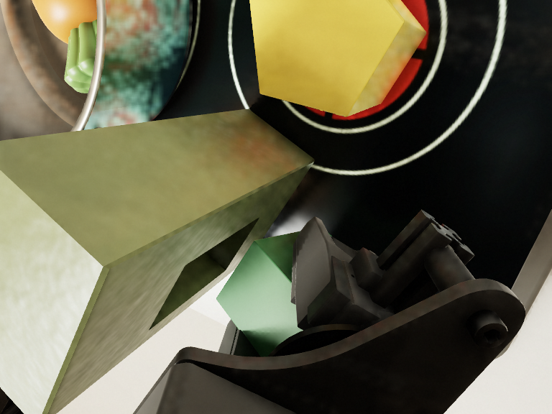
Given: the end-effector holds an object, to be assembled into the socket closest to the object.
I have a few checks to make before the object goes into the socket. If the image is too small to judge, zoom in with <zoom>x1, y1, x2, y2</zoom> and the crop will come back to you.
<zoom>100, 144, 370, 414</zoom>
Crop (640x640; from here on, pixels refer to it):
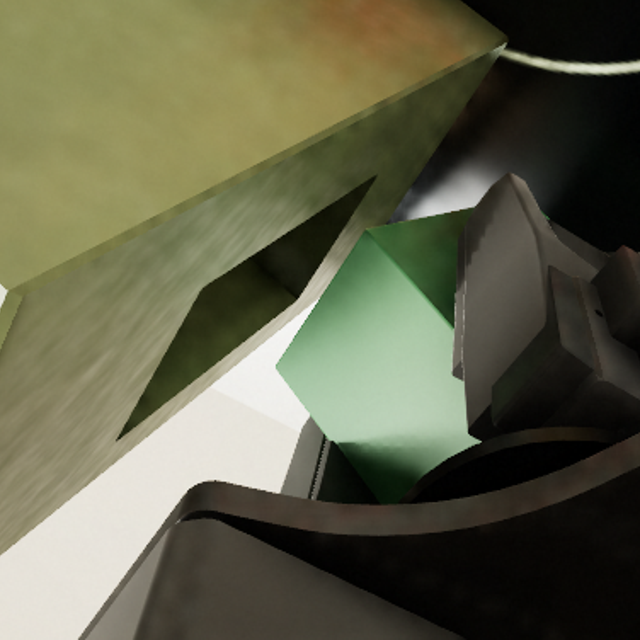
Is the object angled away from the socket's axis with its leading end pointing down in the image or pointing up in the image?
Up
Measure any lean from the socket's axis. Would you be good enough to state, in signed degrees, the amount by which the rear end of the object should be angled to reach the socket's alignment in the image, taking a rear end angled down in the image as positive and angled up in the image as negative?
-9°
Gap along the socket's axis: 12.1 mm
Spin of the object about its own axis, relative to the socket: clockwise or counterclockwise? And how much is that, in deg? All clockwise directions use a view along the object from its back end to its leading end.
3° clockwise
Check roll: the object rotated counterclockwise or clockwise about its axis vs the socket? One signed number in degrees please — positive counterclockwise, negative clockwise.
-3
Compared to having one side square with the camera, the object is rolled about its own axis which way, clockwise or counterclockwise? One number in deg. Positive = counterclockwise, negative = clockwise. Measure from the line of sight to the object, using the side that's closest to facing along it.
34
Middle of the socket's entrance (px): (259, 295)
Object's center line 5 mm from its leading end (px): (430, 299)
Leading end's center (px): (408, 274)
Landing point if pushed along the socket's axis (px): (345, 220)
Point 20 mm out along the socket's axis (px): (375, 397)
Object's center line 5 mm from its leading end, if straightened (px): (435, 296)
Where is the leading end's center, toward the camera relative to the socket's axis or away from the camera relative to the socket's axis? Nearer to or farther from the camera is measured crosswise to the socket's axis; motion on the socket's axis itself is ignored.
Away
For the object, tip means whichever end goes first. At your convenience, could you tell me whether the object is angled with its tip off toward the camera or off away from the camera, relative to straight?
Away
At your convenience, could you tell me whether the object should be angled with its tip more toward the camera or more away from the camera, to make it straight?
Toward
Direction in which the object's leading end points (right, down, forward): [-0.63, -0.65, 0.42]
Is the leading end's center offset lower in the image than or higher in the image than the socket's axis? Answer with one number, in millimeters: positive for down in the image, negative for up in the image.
-15.3
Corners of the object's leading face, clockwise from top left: (364, 226), (526, 194), (440, 308), (271, 367)
